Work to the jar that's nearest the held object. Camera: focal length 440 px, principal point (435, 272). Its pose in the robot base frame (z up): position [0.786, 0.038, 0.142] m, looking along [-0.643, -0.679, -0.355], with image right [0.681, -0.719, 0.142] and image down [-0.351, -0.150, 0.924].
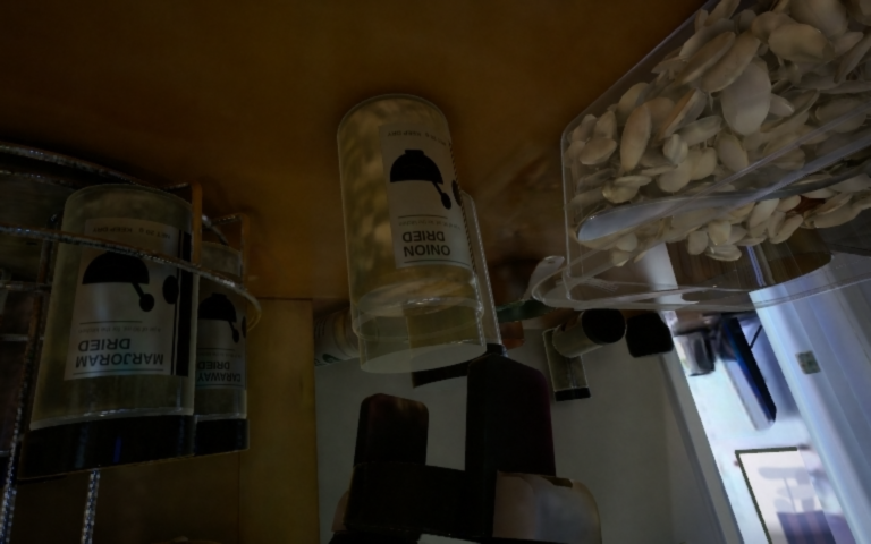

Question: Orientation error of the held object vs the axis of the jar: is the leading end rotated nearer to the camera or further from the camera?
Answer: Further
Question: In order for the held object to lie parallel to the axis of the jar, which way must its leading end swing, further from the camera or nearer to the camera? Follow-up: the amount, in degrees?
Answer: Nearer, 13°
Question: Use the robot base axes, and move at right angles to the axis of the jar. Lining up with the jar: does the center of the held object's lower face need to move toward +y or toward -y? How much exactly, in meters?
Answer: -y, 0.0100 m
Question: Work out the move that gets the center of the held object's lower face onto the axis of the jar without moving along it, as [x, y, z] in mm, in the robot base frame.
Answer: [-10.3, -10.0, 0.0]
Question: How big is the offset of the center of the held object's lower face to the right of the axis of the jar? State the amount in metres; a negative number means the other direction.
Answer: -0.0002
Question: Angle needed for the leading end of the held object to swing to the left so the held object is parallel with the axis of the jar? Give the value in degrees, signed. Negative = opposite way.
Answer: 16
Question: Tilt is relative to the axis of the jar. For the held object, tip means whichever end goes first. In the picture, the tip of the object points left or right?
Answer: right
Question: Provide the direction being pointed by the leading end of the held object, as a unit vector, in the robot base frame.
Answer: [0.03, -0.35, -0.94]
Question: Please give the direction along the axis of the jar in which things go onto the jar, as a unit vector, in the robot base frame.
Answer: [0.00, 0.00, -1.00]
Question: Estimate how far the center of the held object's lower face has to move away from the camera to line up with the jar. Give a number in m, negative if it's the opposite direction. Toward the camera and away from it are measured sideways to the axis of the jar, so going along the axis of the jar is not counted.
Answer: 0.0143
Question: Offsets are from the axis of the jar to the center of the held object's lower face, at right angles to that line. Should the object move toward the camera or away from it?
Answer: away
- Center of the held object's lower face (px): (440, 482)
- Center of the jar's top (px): (424, 360)
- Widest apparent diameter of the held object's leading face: 178 px
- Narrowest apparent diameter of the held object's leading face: 28 px
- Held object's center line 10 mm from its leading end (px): (434, 528)
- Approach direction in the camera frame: [-0.14, -0.92, 0.35]
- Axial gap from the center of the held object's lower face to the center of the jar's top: 0.0335 m
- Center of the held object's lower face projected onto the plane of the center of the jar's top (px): (422, 351)
